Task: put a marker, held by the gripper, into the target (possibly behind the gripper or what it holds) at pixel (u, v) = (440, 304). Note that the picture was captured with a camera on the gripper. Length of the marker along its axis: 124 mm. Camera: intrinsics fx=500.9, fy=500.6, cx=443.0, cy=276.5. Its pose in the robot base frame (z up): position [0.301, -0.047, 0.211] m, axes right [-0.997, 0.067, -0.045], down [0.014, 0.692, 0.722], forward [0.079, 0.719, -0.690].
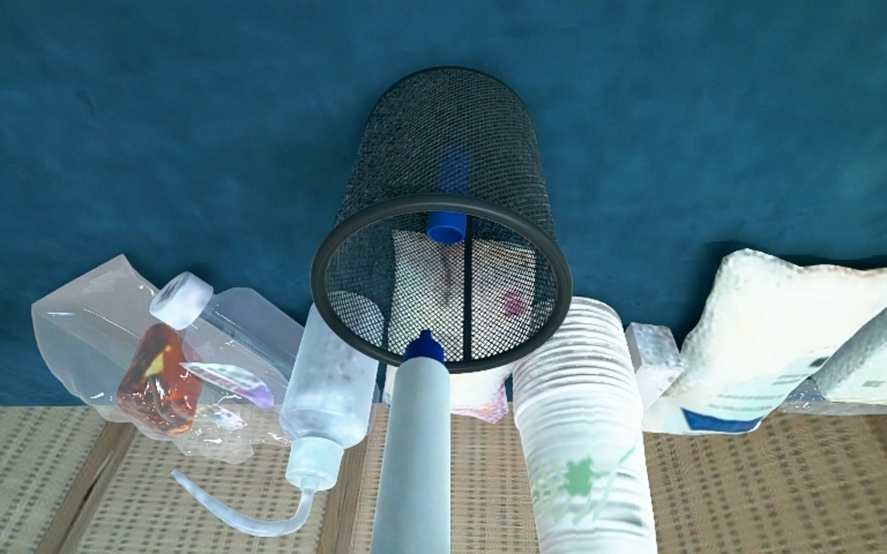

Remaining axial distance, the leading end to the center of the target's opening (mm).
8.3 mm
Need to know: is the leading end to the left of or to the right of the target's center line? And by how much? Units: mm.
Left, 4.2 mm
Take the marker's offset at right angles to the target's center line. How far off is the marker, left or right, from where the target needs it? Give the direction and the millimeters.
4.2 mm left
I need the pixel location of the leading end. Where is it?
[425, 333]
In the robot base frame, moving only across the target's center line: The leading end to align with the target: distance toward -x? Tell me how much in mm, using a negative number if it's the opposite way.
4.9
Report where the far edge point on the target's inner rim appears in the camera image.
[434, 370]
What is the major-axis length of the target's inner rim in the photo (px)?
240 px
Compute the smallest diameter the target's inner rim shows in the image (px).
157 px
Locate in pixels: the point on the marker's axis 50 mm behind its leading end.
[417, 447]
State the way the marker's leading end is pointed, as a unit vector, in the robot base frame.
[0.05, 0.29, -0.96]
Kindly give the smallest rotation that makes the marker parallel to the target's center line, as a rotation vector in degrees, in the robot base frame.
[-17, 3, 0]
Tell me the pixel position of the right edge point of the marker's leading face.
[431, 333]
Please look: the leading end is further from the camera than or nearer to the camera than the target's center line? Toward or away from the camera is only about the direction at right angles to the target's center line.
Further
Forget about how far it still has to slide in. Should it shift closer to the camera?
Yes
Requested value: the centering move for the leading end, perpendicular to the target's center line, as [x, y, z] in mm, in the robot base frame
[-4.9, -5.3, 0.0]
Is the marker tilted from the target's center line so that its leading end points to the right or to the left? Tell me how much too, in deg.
Left, 1°
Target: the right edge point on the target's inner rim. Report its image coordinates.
[558, 313]
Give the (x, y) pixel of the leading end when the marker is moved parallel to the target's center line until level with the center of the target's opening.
[427, 314]
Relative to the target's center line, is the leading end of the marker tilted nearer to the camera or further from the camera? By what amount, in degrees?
Further, 17°
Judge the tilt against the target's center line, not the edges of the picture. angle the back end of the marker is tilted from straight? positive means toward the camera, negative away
+17°
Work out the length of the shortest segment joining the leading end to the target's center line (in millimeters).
7.3 mm
